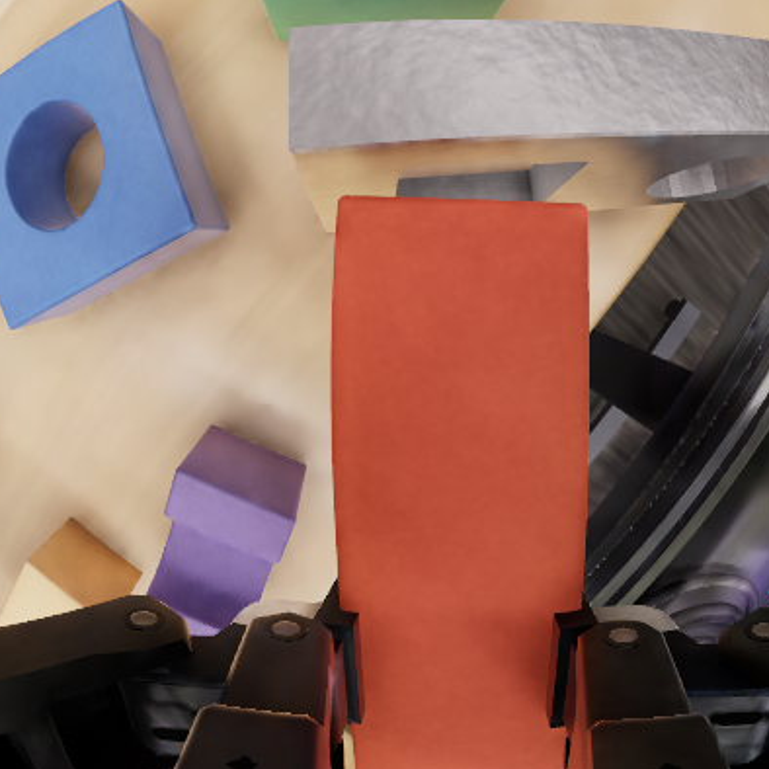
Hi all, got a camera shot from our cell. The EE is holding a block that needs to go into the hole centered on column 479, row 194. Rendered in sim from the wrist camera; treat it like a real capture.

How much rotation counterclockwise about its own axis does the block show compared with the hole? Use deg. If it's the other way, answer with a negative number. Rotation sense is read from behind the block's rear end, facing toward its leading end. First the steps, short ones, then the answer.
Across its leading end, its midline runs from [358, 219] to [563, 224]
Matched to the hole, that would run from [356, 216] to [559, 227]
So it's rolled about 8° counterclockwise
Answer: +8
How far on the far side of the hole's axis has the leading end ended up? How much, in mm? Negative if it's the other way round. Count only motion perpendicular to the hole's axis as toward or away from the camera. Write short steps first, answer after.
Leading end at [461, 222], hole at [479, 194]
Gap along the axis ≈ 10.7 mm
Pushed straight in, it lands at [454, 165]
Its miss has a component of 31.3 px closer to the camera
Scale that way ≈ 1.36 px/mm
Offset = 31.3 / 1.36 = 23.0 mm
Answer: -23.0
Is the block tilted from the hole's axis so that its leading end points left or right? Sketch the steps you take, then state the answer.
Leading end at [461, 222]
50 mm back along its center line: [455, 500]
If it were straight, that would be at [495, 498]
The difference has a component of 40.4 px left
At about 5.69 px/mm, that's 40.4 / 5.69 = 7.1 mm
Its rear end leans asin(7.1 / 50) = 8° that way, so its leading end points right
Answer: Right
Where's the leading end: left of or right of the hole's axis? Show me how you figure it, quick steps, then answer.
Leading end at [461, 222], hole at [479, 194]
Gap along the axis ≈ 10.7 mm
Pushed straight in, it lands at [454, 165]
Its miss has a component of 21.3 px left
Scale that way ≈ 4.89 px/mm
Offset = 21.3 / 4.89 = 4.4 mm
Answer: Left
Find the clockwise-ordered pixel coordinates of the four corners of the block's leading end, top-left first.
[335, 192], [590, 199], [545, 242], [374, 237]
